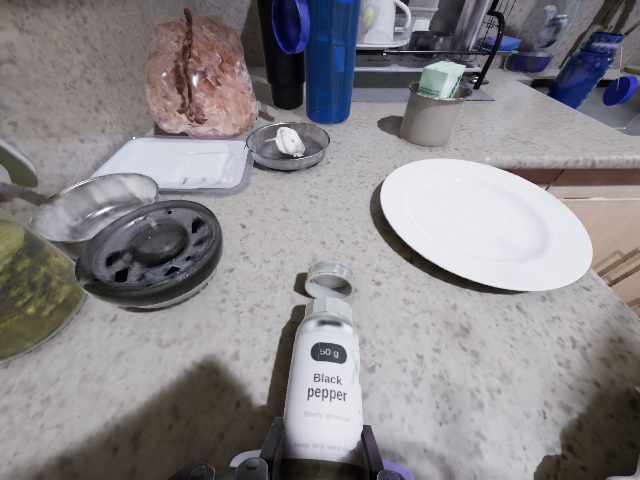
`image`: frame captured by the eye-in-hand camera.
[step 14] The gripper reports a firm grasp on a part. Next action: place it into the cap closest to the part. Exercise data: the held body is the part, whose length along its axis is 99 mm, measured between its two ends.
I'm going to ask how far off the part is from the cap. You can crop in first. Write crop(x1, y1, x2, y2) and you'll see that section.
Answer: crop(150, 200, 430, 480)
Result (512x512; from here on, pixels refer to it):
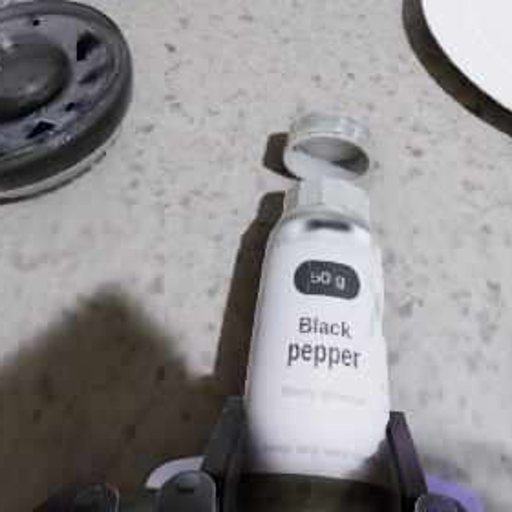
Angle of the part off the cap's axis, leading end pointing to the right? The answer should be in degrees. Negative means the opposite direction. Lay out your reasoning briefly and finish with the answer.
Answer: Leading end at (326, 202)
50 mm back along its center line: (320, 330)
If it were straight, that would be at (318, 333)
The difference has a component of 1.7 px to the right
At about 2.88 px/mm, that's 1.7 / 2.88 = 0.6 mm
Its tail end leans asin(0.6 / 50) = 1° that way, so its leading end points to the left
=> -1
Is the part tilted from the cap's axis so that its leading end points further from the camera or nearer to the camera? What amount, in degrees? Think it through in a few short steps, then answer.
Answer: If it were straight, the part would be seen about 61° from end-on
It's seen about 57° from end-on
Its tail end leans 61 - 57 = 4° nearer to the camera, so its leading end points further from the camera
=> 4 deg further
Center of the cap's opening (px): (327, 161)
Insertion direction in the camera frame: [0.08, -0.70, 0.71]
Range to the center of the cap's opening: 20.5 cm
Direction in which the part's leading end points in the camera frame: [0.07, -0.65, 0.76]
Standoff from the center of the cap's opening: 20.8 mm
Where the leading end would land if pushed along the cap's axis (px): (328, 161)
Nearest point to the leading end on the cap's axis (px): (325, 202)
